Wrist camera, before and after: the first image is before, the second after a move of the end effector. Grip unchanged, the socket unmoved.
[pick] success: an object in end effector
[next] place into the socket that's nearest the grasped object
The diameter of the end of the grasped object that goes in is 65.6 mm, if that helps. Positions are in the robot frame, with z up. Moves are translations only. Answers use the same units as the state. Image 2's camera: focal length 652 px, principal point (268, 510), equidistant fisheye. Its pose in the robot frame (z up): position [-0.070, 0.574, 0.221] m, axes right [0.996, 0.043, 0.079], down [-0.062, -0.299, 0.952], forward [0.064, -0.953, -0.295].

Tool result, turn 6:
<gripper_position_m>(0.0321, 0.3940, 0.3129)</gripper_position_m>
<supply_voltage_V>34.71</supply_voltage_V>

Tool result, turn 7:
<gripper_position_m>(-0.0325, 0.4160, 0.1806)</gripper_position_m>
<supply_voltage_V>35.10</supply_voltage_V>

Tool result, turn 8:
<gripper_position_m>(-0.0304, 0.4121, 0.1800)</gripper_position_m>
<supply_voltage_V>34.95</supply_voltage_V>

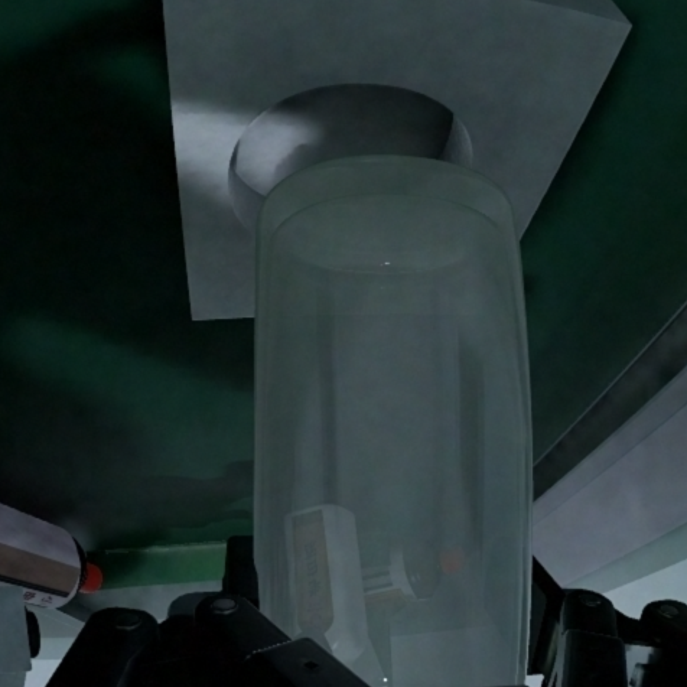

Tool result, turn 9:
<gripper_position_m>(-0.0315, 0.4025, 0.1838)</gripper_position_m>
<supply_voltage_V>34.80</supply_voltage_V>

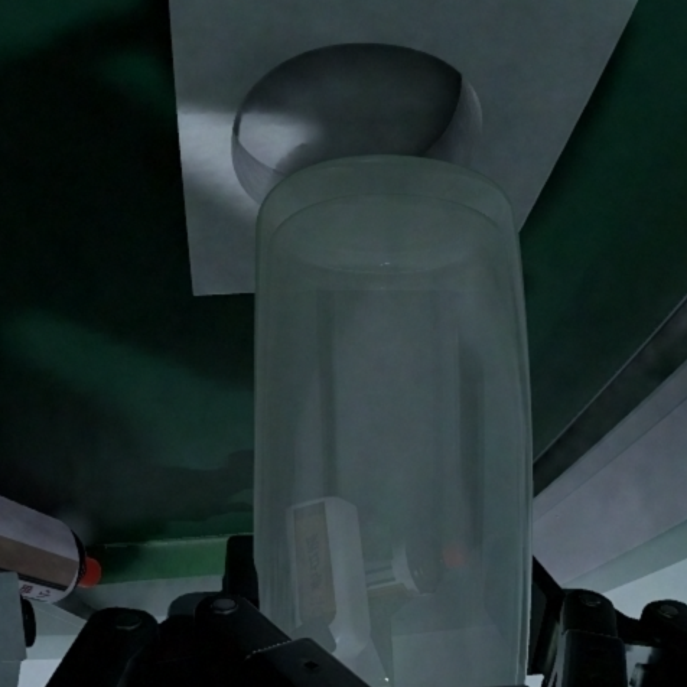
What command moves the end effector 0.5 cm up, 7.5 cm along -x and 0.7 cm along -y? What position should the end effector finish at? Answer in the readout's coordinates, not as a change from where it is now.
(-0.1065, 0.3955, 0.1888)
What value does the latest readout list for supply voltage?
34.80 V
